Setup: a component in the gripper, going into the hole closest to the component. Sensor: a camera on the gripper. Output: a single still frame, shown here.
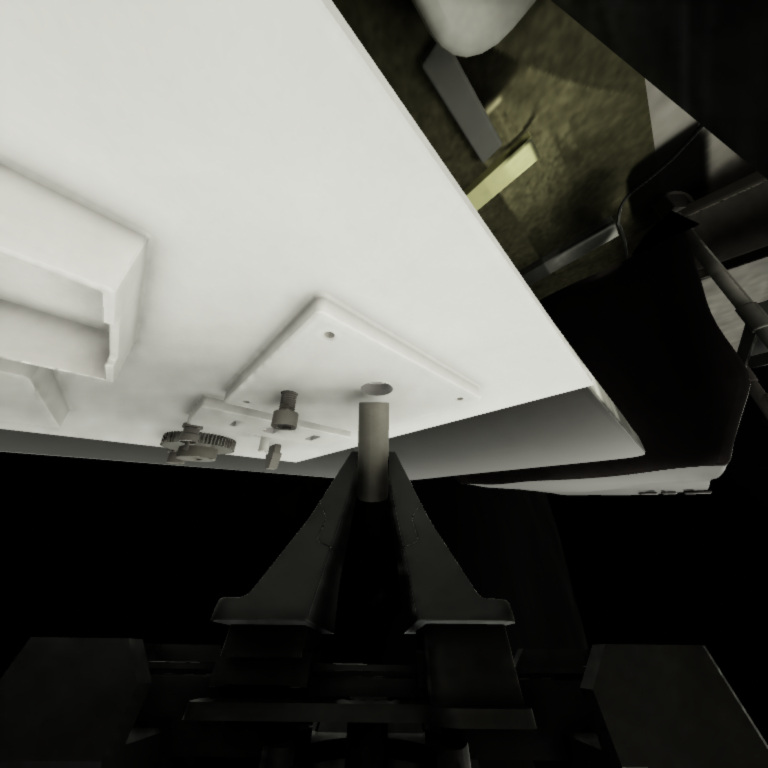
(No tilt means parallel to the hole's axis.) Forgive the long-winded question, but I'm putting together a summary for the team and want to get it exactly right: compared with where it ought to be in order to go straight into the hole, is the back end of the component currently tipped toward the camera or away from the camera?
Away
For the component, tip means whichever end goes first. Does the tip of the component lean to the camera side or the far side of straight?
It leans to the camera side, by 22°.
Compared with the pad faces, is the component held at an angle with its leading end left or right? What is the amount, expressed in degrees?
0°
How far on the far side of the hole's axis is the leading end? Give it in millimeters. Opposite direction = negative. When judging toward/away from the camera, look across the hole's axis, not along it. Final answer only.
1.6
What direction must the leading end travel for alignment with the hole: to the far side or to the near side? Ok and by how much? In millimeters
near side, 1.6 mm
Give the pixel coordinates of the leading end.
[374, 402]
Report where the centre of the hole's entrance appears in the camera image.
[376, 389]
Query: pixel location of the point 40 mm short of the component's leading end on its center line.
[372, 479]
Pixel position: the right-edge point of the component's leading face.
[389, 402]
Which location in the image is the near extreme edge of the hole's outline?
[376, 382]
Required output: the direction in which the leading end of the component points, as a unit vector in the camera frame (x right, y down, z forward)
[0.01, -1.00, 0.08]
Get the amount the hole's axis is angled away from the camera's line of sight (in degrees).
65°
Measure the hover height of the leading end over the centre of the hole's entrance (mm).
6.9 mm
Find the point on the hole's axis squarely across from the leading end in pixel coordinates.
[376, 401]
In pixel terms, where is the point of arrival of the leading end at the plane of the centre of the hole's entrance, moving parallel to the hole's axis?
[374, 390]
